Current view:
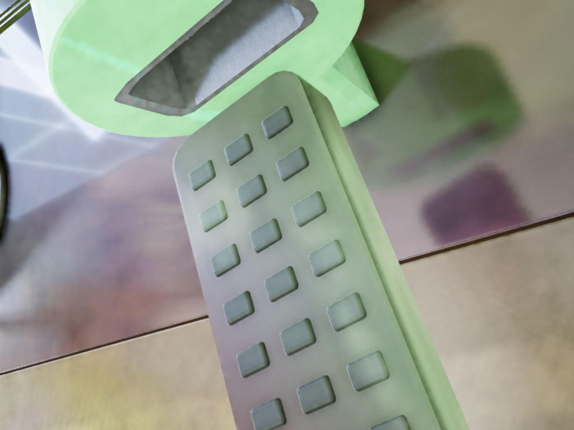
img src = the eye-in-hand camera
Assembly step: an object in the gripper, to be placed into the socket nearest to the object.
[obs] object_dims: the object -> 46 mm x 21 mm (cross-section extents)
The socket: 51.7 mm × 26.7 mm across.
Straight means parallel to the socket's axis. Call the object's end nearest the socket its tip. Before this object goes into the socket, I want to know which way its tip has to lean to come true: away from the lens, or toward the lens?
Toward the lens
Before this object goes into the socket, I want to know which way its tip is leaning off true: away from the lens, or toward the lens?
Away from the lens
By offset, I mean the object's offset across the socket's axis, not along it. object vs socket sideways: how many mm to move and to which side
2.1 mm, left
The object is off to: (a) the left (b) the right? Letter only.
b
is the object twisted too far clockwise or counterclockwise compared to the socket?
clockwise
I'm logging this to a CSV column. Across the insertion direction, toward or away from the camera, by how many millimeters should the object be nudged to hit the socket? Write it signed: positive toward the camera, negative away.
4.1
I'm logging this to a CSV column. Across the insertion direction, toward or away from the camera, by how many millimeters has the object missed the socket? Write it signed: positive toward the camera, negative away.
-4.1
